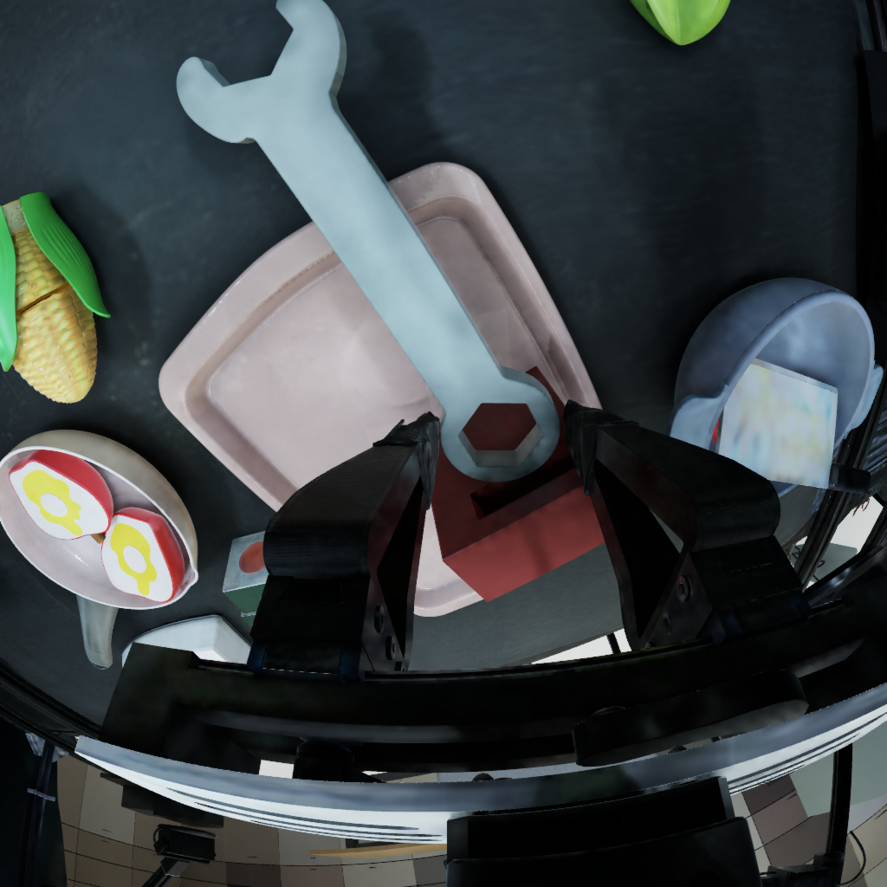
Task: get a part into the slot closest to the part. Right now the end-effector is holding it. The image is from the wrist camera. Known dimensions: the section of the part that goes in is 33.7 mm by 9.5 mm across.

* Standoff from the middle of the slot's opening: 0.7 mm
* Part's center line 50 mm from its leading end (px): (450, 348)
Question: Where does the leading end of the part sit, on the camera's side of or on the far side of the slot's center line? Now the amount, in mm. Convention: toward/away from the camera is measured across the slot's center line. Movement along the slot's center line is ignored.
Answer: Far side, 4.0 mm
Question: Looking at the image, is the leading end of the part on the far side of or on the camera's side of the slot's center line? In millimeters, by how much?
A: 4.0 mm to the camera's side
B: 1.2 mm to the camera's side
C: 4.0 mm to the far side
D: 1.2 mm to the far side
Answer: C
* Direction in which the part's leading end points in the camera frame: [0.51, 0.71, 0.49]
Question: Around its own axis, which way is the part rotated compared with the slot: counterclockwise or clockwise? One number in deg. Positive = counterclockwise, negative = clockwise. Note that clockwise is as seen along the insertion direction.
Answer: -6
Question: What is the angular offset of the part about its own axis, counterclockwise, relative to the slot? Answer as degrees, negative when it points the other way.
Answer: -6
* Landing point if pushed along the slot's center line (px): (524, 468)
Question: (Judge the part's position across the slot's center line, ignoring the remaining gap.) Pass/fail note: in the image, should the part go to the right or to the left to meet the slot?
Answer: To the left
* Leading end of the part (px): (524, 467)
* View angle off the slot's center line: 46 deg
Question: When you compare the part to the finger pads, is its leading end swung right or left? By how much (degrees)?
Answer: Right, 26 deg
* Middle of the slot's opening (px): (521, 480)
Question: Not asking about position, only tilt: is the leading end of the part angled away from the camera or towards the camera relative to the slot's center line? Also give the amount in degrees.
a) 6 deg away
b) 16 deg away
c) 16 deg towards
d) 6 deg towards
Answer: d
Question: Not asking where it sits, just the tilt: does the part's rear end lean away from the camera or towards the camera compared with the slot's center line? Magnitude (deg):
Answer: Away, 6 deg
